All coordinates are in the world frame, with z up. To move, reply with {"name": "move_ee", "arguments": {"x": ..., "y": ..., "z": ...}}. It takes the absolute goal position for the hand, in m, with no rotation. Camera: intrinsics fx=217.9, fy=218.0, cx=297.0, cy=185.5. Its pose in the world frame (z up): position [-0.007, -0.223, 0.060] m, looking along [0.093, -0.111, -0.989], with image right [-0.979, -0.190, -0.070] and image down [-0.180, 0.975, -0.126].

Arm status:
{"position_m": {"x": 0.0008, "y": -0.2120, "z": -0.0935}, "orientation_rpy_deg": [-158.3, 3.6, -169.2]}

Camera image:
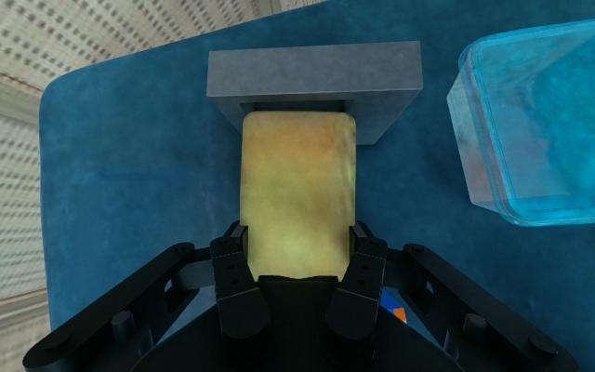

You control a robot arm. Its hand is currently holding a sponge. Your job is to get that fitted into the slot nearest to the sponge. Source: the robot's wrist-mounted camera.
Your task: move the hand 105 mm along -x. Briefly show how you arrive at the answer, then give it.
Now at {"x": 0.0008, "y": -0.2120, "z": -0.0935}
Move by {"x": -0.1050, "y": 0.0000, "z": 0.0000}
x: 0.0008 - 0.1050 = -0.1042
y: -0.2120 + 0.0000 = -0.2120
z: -0.0935 + 0.0000 = -0.0935
Answer: {"name": "move_ee", "arguments": {"x": -0.1042, "y": -0.2120, "z": -0.0935}}
